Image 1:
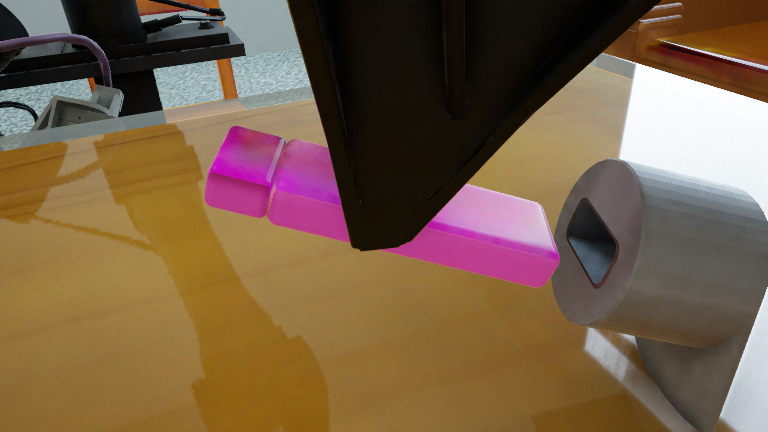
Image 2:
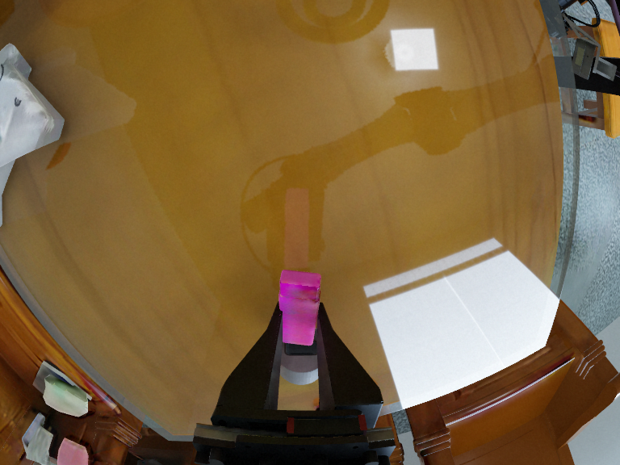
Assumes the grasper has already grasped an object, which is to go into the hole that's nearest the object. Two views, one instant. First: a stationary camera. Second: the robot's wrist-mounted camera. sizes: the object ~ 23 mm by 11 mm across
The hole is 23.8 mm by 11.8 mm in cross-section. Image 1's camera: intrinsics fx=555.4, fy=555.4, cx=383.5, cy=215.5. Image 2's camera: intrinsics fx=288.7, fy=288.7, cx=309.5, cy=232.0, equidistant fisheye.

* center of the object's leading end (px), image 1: (545, 245)
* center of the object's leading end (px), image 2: (297, 338)
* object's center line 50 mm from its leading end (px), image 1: (343, 194)
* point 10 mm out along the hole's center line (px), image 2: (302, 342)
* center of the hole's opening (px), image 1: (590, 240)
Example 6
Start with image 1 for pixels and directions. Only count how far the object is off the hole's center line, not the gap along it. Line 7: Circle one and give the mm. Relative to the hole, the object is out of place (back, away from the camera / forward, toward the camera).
Forward, toward the camera, 1.9 mm
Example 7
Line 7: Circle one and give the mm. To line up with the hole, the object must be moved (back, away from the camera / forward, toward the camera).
Back, away from the camera, 1.9 mm
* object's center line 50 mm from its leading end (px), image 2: (299, 305)
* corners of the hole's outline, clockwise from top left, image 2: (286, 341), (316, 340), (317, 354), (286, 354)
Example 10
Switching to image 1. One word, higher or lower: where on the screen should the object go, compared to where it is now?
higher
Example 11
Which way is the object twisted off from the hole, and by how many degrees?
Clockwise, 8°
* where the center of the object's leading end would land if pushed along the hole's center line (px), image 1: (591, 255)
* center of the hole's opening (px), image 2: (301, 347)
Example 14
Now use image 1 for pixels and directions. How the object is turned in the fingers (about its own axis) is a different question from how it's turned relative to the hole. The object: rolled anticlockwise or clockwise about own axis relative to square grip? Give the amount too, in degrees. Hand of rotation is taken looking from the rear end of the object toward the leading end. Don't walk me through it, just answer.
clockwise, 6 deg
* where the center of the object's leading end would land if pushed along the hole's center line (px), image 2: (297, 345)
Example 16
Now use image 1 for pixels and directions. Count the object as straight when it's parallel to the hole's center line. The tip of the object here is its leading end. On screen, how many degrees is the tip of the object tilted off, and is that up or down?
2°, down
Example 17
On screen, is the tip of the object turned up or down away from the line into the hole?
down
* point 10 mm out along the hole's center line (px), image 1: (552, 232)
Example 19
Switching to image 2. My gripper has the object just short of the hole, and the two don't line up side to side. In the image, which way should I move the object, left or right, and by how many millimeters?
Right, 3.4 mm
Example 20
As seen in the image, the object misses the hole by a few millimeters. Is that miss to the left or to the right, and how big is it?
To the left, 3.4 mm
